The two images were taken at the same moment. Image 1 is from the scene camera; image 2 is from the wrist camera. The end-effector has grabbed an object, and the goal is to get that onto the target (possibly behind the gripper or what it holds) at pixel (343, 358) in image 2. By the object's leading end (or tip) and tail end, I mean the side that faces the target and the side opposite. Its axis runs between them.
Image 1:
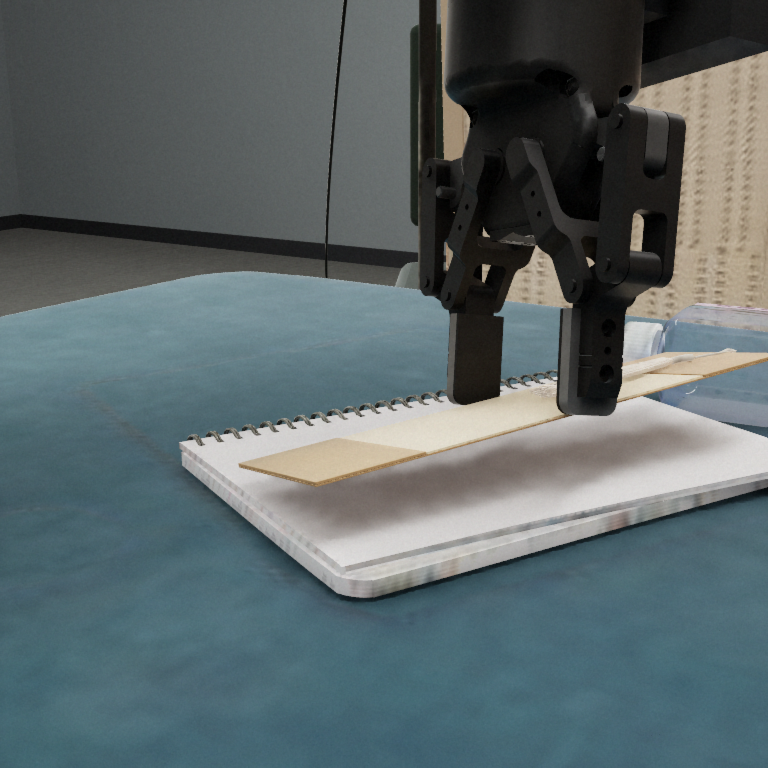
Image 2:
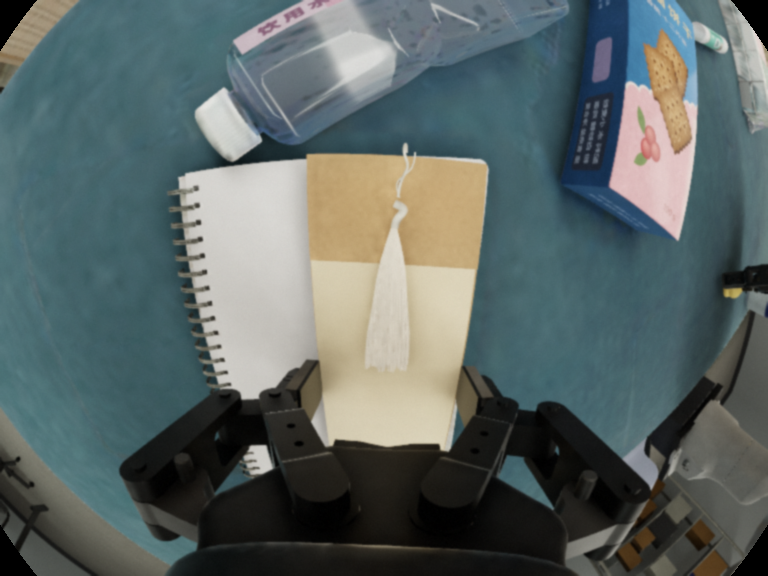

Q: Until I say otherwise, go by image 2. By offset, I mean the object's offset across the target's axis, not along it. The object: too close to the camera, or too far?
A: Too far
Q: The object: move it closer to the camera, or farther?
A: Closer
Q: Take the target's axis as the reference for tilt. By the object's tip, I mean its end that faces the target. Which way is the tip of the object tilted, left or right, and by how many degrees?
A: Right, 13 degrees
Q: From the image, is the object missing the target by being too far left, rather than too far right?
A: No
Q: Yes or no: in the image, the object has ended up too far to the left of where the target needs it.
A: No
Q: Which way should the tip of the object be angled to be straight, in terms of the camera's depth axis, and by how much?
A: Away from the camera, 2°
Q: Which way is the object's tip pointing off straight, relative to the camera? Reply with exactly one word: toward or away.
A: toward
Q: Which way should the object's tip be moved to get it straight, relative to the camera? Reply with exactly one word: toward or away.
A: away
